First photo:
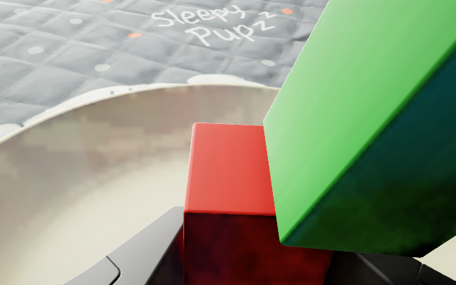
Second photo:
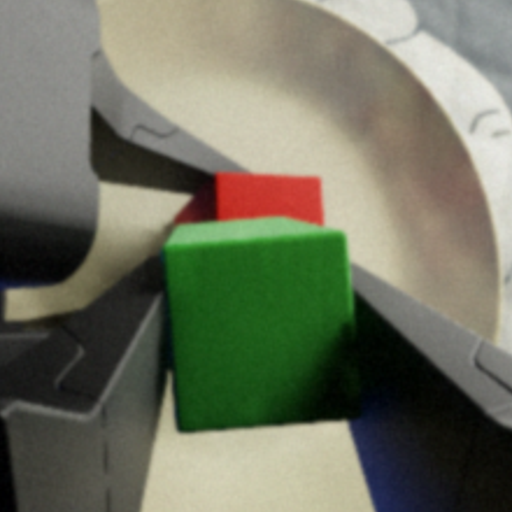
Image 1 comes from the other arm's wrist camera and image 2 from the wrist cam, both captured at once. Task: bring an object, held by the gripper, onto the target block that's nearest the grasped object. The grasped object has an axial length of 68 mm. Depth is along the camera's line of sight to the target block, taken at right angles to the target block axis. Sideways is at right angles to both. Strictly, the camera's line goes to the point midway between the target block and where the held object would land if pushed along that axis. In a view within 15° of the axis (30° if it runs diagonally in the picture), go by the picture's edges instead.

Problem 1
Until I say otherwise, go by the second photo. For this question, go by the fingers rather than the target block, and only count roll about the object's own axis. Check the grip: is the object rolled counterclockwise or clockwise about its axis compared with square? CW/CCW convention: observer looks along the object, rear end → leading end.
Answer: counterclockwise
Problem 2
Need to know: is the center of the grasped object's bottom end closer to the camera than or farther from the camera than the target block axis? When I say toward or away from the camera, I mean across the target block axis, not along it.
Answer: closer
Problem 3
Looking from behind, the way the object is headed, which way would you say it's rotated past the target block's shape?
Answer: Counterclockwise.
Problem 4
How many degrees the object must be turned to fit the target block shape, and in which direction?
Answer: 5° clockwise
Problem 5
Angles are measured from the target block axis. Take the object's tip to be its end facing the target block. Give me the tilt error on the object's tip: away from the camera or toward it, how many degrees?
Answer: Away from the camera, 17°
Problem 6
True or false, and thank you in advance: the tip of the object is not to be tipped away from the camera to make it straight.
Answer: True
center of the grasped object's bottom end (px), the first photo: (336,186)
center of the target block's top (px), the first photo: (259,162)
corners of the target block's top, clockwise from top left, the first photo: (192,119), (318,125), (346,219), (182,212)
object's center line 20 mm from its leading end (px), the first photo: (398,118)
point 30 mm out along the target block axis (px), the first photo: (278,37)
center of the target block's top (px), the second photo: (272,229)
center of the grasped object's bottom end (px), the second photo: (233,275)
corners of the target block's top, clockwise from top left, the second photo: (214,170), (323,175), (330,288), (217,288)
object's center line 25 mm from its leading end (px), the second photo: (240,289)
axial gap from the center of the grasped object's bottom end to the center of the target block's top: 6 mm
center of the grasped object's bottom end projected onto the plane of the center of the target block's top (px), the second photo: (227,277)
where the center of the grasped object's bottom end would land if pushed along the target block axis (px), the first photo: (329,208)
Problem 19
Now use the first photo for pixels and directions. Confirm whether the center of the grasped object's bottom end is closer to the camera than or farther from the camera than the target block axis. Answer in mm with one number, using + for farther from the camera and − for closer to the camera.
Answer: -9
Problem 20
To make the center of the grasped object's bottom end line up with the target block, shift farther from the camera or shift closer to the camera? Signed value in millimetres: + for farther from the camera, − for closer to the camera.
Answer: 9
